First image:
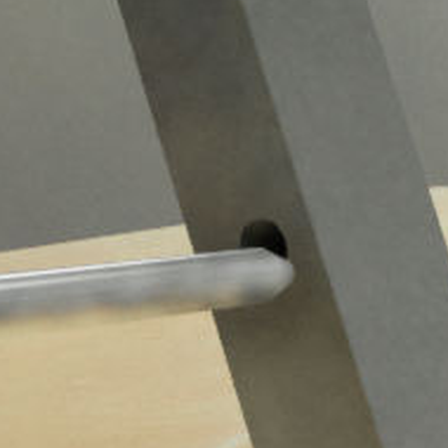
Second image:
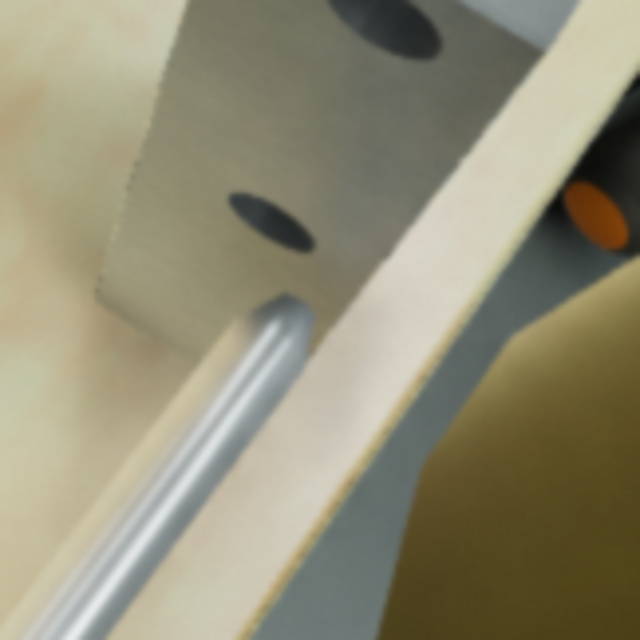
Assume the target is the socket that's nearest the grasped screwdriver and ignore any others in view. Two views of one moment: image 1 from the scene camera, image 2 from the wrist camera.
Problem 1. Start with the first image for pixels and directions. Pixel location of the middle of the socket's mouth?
[263, 248]
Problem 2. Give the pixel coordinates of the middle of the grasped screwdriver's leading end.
[285, 272]
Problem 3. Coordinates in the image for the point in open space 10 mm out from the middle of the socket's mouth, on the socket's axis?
[207, 259]
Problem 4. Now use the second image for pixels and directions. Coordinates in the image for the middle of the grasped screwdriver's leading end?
[297, 306]
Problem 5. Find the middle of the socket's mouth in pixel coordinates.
[271, 222]
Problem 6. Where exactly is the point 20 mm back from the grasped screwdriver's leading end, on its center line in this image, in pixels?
[145, 510]
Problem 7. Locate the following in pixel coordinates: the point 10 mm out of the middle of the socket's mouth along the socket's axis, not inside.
[202, 331]
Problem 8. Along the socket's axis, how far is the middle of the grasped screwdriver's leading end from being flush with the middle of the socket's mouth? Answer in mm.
3.3 mm
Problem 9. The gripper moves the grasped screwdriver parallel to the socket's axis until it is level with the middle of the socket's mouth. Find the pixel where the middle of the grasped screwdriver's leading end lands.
[319, 272]
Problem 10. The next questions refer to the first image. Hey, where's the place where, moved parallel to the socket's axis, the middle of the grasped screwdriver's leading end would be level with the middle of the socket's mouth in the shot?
[302, 268]
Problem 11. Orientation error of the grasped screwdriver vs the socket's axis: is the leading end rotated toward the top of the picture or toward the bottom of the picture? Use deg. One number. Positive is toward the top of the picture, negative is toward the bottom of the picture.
-4
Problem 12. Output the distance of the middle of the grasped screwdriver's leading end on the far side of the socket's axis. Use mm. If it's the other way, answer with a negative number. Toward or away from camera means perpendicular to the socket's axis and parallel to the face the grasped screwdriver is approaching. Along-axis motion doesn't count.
-5.5
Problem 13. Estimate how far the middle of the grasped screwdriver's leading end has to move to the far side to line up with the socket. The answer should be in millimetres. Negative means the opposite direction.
+5.5
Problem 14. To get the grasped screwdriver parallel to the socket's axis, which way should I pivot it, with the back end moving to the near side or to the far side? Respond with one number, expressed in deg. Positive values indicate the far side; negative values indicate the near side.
-5
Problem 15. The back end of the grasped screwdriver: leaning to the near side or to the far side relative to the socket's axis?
Far side
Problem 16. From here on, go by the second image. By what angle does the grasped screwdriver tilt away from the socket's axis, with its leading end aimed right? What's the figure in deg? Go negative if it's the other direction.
+4
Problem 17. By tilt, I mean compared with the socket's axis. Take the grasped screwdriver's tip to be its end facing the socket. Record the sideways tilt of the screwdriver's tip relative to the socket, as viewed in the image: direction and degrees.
Right, 4°
